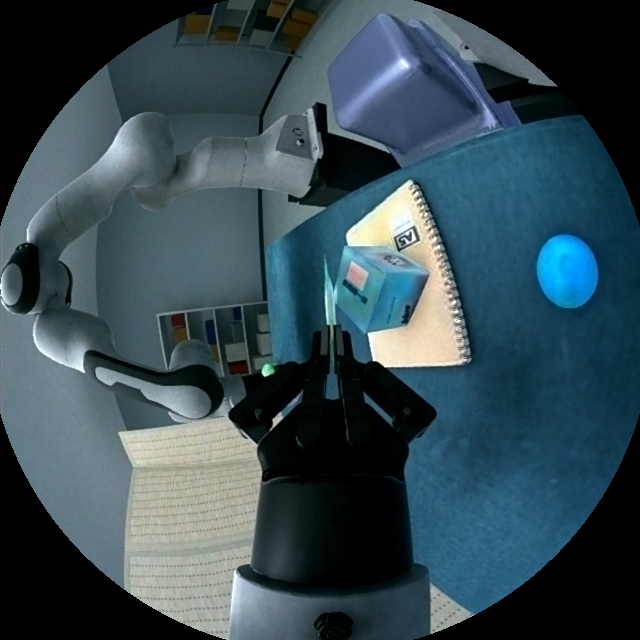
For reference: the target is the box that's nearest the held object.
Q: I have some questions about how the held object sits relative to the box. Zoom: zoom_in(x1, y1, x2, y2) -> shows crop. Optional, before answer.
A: zoom_in(260, 190, 460, 390)
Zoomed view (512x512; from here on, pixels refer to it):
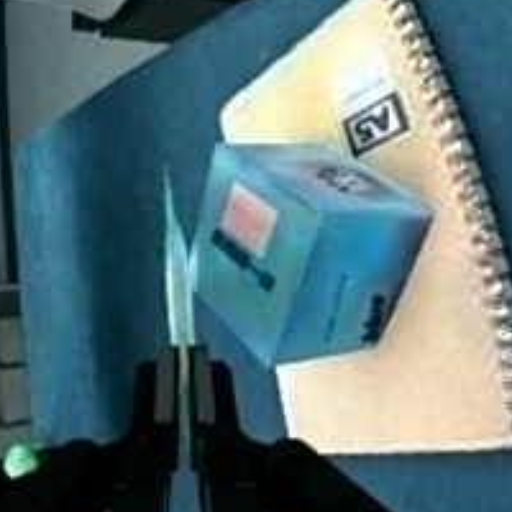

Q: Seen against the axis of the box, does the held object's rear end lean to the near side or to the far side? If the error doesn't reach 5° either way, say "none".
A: far side

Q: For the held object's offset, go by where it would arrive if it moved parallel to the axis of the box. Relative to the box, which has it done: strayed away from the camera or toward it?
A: toward

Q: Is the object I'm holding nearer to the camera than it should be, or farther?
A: It's nearer than it should be.
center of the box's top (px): (241, 251)
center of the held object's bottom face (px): (190, 296)
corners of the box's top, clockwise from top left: (215, 139), (322, 210), (267, 374), (183, 281)
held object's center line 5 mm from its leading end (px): (177, 297)
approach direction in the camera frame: [0.89, -0.12, 0.44]
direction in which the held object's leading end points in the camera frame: [1.00, -0.08, -0.03]
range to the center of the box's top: 25.1 cm
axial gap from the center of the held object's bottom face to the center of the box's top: 29.7 mm
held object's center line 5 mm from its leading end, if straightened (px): (179, 297)
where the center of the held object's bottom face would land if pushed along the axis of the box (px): (251, 290)
